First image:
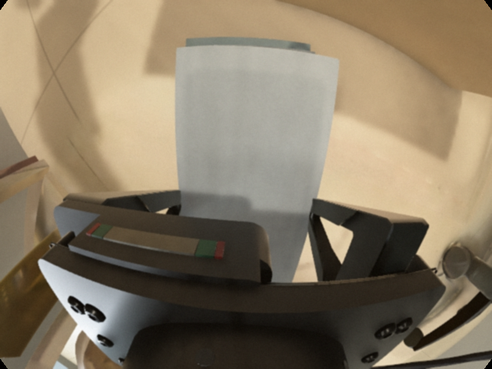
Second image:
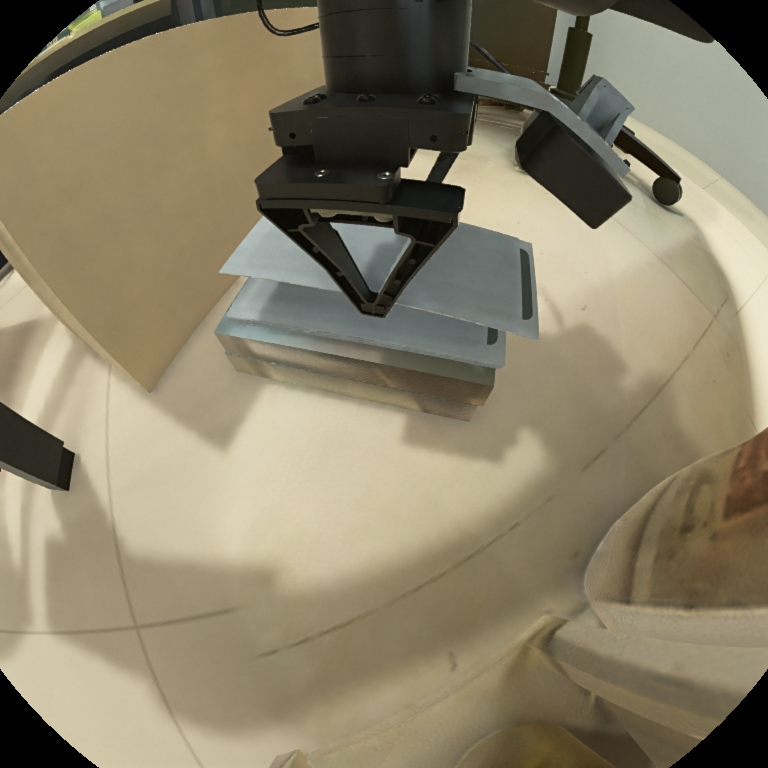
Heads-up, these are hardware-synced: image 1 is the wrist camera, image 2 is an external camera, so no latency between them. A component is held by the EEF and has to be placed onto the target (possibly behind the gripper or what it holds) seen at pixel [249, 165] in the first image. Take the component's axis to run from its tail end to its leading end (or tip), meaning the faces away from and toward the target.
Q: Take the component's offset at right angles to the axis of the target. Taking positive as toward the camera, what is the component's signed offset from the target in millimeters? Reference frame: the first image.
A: -14 mm
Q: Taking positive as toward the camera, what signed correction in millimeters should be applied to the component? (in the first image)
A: +14 mm
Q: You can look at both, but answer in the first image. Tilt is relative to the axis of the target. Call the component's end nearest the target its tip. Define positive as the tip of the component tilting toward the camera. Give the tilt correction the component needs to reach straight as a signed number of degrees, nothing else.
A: -4
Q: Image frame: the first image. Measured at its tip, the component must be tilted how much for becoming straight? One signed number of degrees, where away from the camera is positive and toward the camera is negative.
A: +4°
